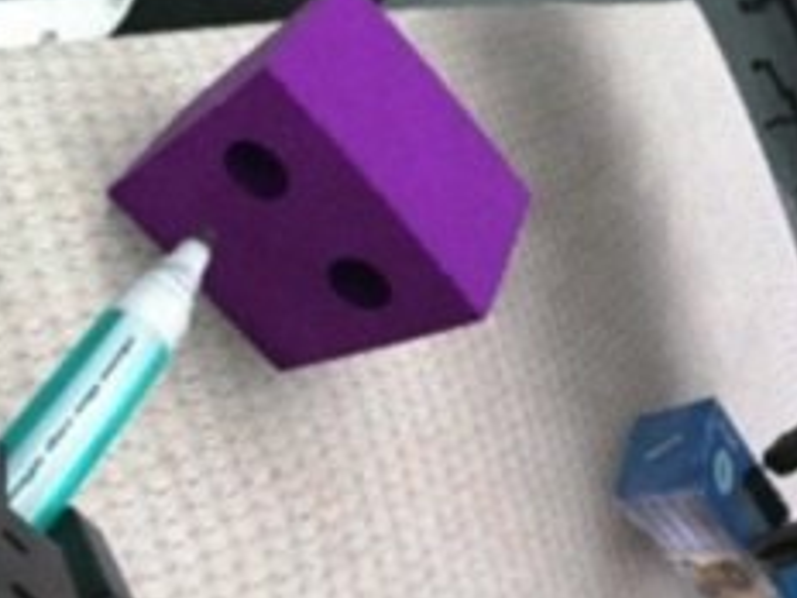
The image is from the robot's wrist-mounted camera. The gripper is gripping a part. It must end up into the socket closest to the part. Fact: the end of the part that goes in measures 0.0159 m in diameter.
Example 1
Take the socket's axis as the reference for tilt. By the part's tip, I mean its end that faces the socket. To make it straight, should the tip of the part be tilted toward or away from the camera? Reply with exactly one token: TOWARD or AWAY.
TOWARD
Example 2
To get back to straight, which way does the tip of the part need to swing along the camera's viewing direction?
Toward the camera
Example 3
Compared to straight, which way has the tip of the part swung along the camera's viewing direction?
Away from the camera
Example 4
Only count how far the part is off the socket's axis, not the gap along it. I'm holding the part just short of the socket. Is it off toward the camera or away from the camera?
It's off toward the camera.
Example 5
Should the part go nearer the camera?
No
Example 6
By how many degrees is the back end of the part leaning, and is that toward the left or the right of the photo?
2°, toward the right.
